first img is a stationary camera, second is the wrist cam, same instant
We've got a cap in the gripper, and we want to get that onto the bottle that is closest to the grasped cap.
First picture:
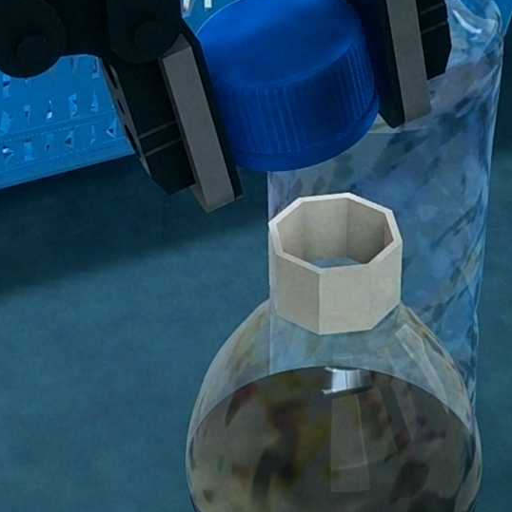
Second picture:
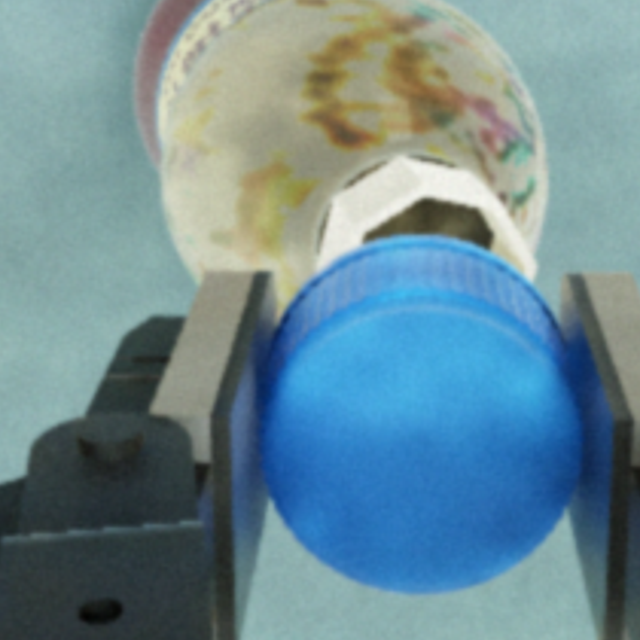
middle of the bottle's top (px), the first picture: (334, 232)
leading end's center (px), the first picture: (292, 115)
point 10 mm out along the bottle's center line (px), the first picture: (334, 188)
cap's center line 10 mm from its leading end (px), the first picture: (281, 70)
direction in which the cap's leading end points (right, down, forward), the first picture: [0.25, 0.73, 0.63]
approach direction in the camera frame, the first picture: [0.06, 0.79, 0.61]
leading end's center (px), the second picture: (417, 379)
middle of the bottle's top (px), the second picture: (436, 284)
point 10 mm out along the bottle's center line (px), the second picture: (455, 310)
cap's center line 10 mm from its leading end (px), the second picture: (419, 417)
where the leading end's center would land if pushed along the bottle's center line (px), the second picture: (367, 291)
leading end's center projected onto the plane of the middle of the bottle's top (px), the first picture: (293, 244)
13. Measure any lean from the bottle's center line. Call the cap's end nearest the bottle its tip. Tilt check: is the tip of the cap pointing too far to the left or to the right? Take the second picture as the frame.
right
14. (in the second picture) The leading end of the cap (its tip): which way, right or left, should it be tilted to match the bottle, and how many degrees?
Left, 11°
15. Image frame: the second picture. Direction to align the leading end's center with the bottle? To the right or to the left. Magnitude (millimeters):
8.4 mm right
